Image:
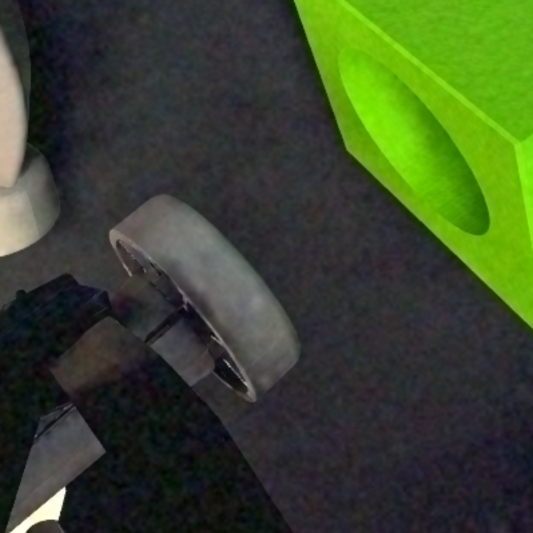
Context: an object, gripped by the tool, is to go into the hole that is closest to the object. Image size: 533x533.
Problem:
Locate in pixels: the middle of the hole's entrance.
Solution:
x=410, y=141

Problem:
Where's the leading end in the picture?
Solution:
x=229, y=272

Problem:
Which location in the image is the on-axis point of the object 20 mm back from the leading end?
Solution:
x=128, y=360

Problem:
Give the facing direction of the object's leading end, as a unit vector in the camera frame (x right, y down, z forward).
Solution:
[0.76, -0.61, 0.20]

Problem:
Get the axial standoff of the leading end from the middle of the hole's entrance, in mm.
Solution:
34.2

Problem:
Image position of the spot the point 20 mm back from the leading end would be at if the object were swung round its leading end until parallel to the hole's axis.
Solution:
x=119, y=350

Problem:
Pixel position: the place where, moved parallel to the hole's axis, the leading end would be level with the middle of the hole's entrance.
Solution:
x=414, y=141

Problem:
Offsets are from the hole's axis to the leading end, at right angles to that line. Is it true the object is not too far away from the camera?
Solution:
Yes

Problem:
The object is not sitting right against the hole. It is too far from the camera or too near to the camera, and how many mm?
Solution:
Too near to the camera, by 1.7 mm.

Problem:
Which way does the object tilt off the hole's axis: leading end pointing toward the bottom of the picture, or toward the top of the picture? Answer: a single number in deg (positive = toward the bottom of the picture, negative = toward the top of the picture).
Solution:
-5.4

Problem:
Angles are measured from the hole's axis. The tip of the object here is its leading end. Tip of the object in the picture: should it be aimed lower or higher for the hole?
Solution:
lower

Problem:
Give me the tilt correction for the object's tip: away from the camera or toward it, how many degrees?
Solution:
Toward the camera, 7.0°

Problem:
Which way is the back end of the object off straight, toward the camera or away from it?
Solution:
Toward the camera, by 7.0°.

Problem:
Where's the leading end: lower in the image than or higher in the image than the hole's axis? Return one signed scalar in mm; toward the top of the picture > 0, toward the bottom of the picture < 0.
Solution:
-0.4

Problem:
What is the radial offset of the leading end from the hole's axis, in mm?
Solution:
1.7
